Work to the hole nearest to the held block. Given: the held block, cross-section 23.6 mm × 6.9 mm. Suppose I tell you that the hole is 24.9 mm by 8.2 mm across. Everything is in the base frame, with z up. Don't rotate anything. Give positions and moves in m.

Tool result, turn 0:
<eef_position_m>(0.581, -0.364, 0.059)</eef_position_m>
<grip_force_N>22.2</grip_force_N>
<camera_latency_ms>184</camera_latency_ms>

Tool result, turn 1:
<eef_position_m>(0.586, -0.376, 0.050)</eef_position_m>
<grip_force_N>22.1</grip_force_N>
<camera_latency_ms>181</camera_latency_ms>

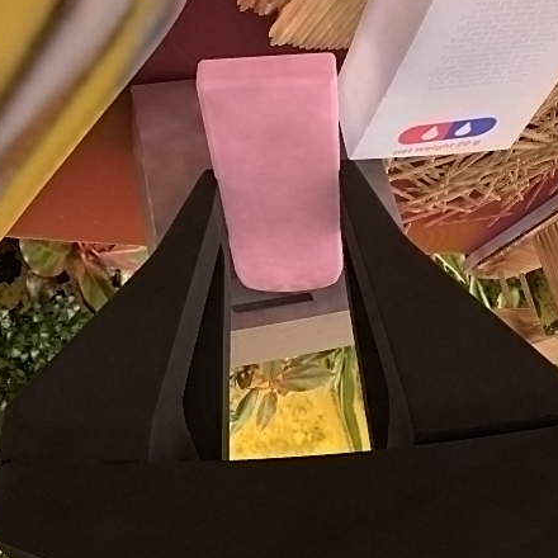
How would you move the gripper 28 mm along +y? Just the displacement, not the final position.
(0.000, 0.028, 0.000)
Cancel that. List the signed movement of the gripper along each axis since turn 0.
(0.005, -0.012, -0.009)
